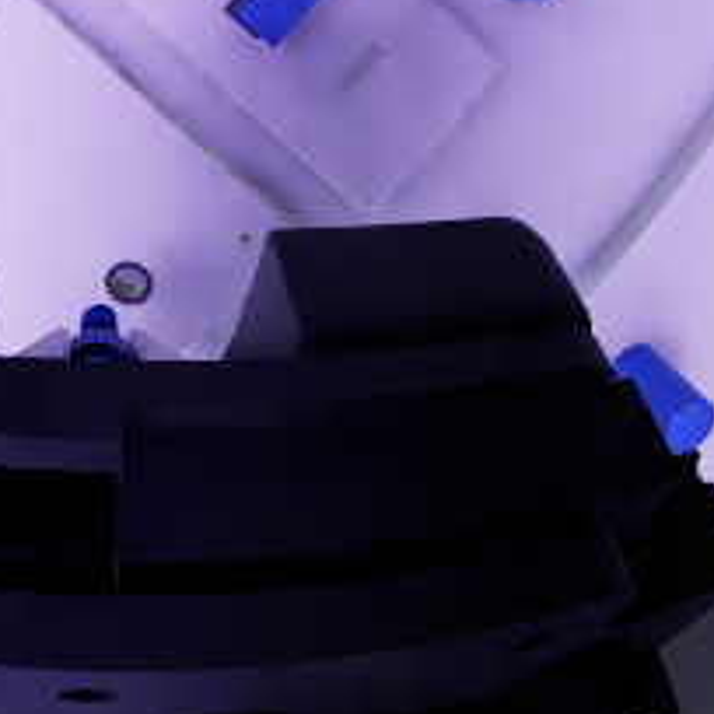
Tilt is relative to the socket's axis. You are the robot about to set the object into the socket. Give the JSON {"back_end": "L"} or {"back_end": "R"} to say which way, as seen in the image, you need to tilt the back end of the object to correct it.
{"back_end": "L"}
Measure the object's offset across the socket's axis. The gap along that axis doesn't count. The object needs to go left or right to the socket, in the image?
Right
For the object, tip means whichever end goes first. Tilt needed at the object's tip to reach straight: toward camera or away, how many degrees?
Toward, 6°
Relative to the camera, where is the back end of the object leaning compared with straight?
Toward the camera
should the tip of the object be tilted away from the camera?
no
